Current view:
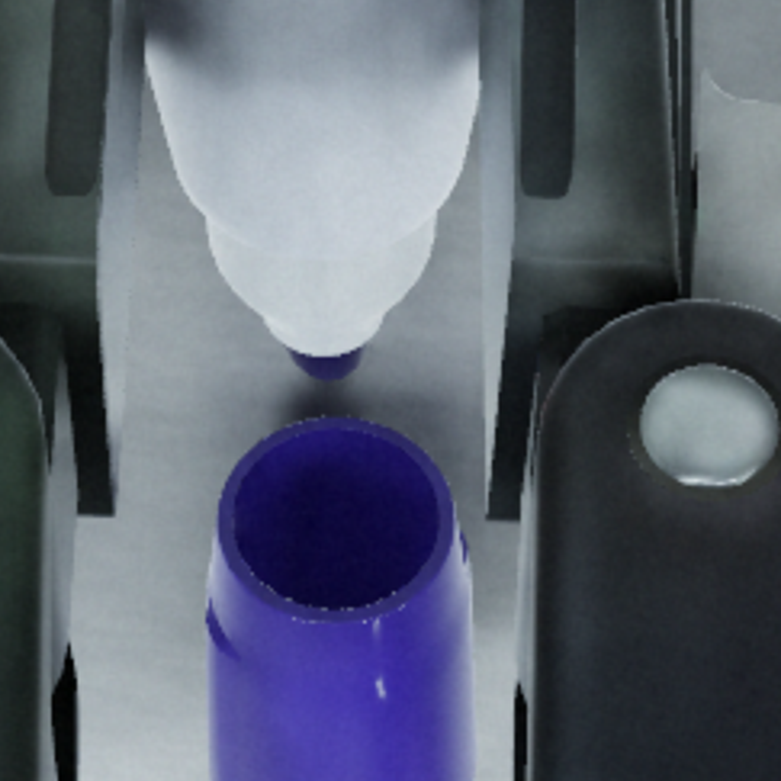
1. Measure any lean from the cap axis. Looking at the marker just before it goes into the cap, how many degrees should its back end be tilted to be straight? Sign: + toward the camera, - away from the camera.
-4°
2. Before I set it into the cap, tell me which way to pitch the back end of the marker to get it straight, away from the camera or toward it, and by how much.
Away from the camera by 4°
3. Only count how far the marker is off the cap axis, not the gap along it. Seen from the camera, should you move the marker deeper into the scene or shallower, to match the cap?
Deeper
